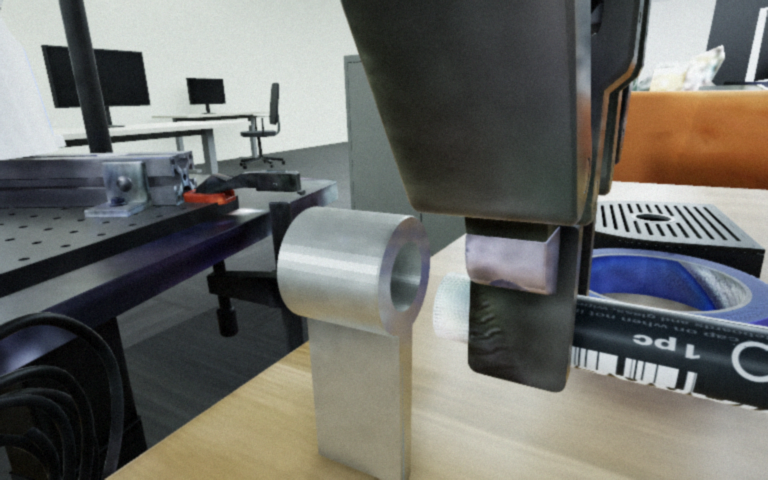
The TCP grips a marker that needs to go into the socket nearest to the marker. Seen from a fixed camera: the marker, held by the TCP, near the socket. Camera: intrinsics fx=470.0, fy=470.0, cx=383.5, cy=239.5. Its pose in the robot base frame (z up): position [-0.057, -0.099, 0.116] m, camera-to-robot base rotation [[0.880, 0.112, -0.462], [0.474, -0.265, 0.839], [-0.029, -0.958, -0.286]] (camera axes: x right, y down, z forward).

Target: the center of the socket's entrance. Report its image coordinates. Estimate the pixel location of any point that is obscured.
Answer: (406, 276)
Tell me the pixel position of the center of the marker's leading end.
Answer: (445, 304)
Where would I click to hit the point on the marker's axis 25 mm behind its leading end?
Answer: (539, 323)
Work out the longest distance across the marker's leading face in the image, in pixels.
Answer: 67
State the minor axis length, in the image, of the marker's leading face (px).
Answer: 23
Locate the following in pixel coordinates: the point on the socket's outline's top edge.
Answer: (412, 241)
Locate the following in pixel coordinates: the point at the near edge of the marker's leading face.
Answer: (433, 303)
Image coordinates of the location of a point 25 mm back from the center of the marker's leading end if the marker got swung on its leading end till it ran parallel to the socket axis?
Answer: (540, 322)
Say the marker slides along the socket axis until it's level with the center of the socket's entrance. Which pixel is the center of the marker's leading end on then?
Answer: (408, 297)
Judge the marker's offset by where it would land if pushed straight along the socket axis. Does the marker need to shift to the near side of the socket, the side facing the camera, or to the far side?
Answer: near
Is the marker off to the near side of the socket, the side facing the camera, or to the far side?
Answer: far
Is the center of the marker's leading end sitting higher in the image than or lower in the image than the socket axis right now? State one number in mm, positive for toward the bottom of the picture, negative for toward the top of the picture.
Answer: 5.7
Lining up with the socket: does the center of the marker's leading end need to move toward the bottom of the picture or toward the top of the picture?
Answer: Up
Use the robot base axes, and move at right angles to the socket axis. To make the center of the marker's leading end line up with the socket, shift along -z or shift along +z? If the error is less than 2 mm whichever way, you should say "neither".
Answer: +z
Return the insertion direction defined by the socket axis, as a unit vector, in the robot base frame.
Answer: [-1.00, 0.00, 0.00]
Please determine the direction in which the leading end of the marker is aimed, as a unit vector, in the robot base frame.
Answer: [-1.00, 0.02, 0.01]
